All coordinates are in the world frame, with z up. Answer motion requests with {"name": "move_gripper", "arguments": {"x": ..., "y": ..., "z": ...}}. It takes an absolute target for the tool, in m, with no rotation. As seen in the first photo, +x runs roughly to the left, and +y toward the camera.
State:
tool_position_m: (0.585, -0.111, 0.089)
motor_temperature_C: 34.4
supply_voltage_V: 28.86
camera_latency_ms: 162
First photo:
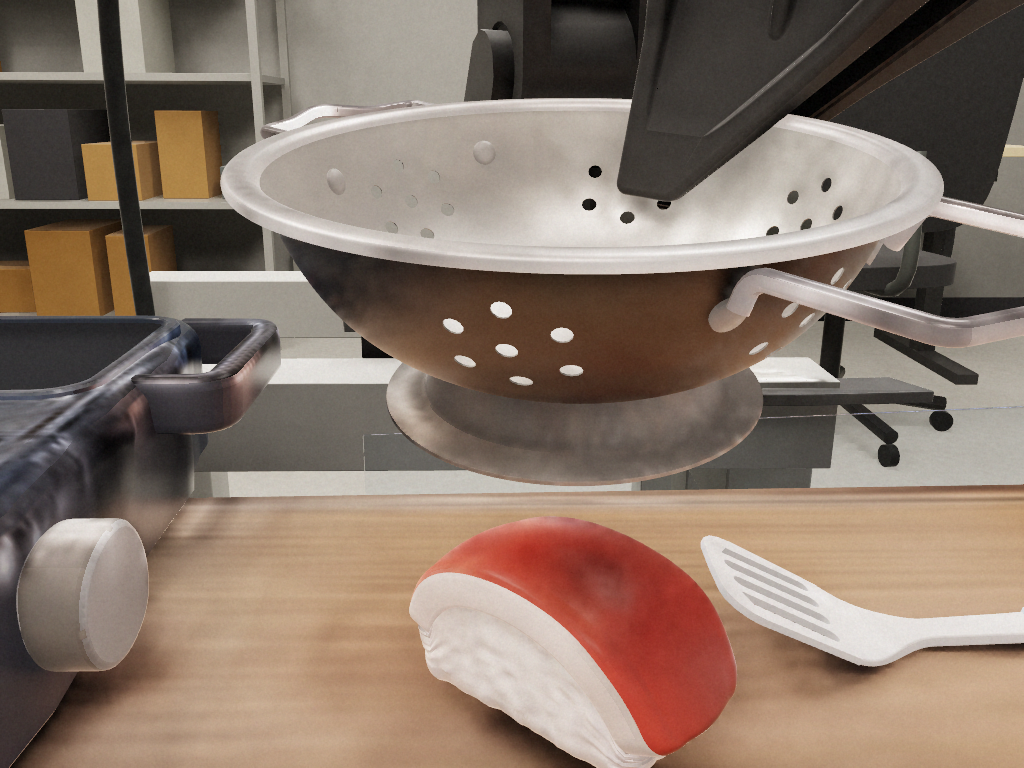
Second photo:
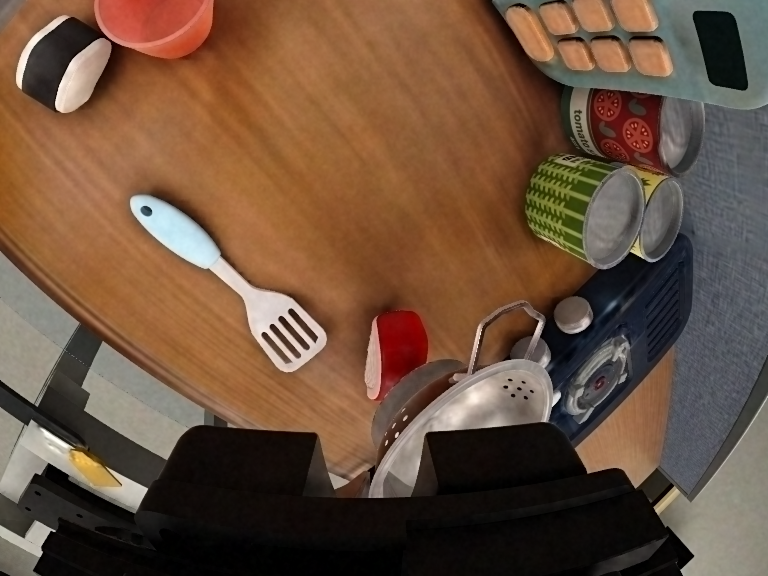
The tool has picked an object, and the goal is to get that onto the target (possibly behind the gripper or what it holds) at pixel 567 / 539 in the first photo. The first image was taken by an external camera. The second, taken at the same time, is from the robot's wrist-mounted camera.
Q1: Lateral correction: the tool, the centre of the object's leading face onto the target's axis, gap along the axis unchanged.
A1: {"name": "move_gripper", "arguments": {"x": 0.585, "y": -0.113, "z": 0.089}}

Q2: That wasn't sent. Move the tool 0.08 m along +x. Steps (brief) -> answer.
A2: Now at (0.585, -0.111, 0.089)
Move by (0.080, 0.000, 0.000)
x: 0.585 + 0.080 = 0.665
y: -0.111 + 0.000 = -0.111
z: 0.089 + 0.000 = 0.089
Final answer: {"name": "move_gripper", "arguments": {"x": 0.665, "y": -0.111, "z": 0.089}}
